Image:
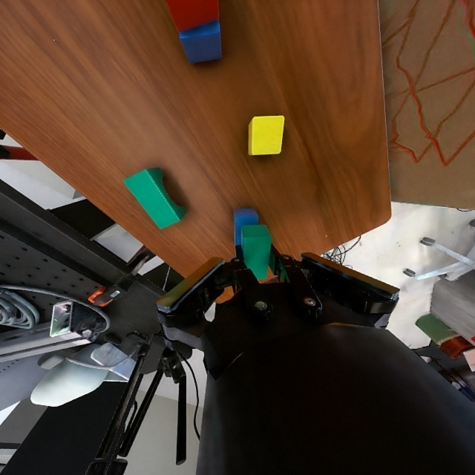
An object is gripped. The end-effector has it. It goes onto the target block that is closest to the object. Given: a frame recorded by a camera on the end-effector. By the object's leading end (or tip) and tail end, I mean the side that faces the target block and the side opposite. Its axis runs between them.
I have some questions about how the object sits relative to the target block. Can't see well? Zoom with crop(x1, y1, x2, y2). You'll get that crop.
crop(190, 190, 290, 290)
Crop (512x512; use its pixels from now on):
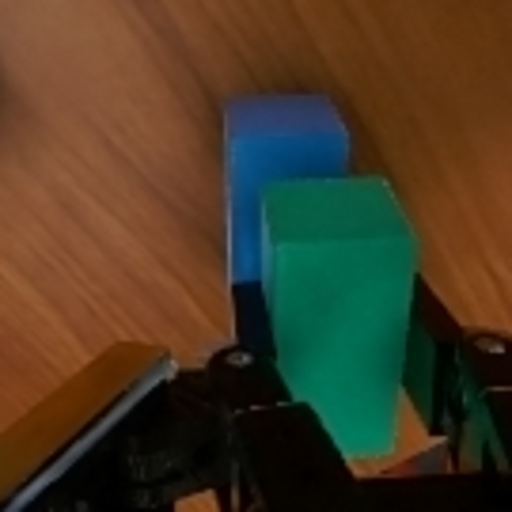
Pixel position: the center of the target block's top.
(286, 245)
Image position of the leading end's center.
(318, 285)
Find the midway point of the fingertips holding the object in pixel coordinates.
(322, 314)
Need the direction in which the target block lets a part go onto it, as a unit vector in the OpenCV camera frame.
[-0.06, -0.50, 0.87]
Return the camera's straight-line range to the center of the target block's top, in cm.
18.2 cm
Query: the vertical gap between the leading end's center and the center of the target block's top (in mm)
10
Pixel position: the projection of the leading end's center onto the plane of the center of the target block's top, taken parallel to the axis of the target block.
(312, 265)
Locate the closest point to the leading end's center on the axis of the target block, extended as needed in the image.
(291, 265)
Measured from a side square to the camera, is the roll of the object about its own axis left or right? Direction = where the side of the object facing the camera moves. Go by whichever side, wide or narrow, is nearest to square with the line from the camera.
Right
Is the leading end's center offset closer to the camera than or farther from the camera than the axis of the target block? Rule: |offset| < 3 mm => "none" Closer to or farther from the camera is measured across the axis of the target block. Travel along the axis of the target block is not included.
Farther
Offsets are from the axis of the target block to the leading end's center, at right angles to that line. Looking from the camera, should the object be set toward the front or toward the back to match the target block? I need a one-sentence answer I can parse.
It should be set toward the front.
